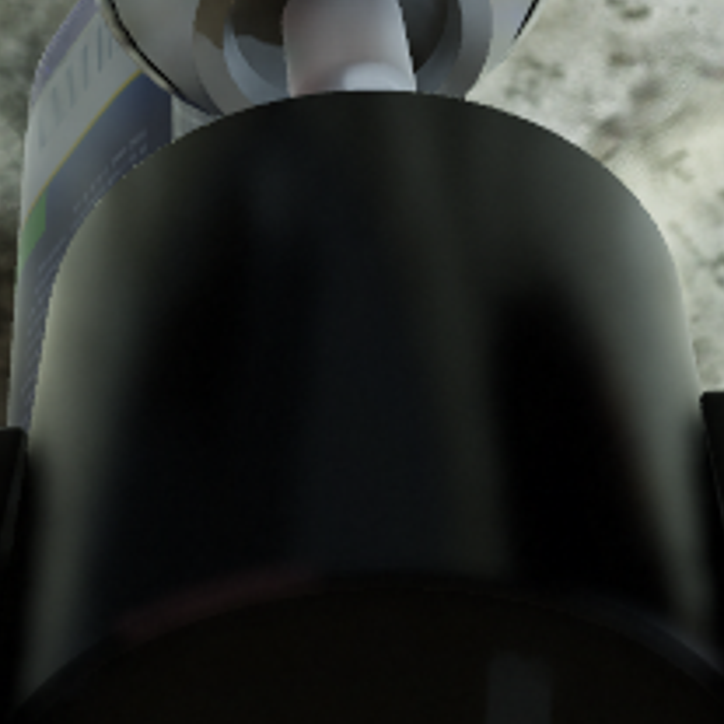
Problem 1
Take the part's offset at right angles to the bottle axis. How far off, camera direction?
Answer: 0.7 mm too close to the camera.
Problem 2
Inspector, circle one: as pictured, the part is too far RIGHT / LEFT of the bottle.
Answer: Left
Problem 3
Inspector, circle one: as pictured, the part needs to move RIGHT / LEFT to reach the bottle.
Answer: Right
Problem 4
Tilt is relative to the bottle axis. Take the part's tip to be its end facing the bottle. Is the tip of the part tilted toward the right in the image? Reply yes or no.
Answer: yes
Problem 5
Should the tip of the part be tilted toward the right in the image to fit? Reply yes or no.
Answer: no
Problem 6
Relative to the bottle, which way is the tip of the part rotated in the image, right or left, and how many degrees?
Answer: Right, 5 degrees
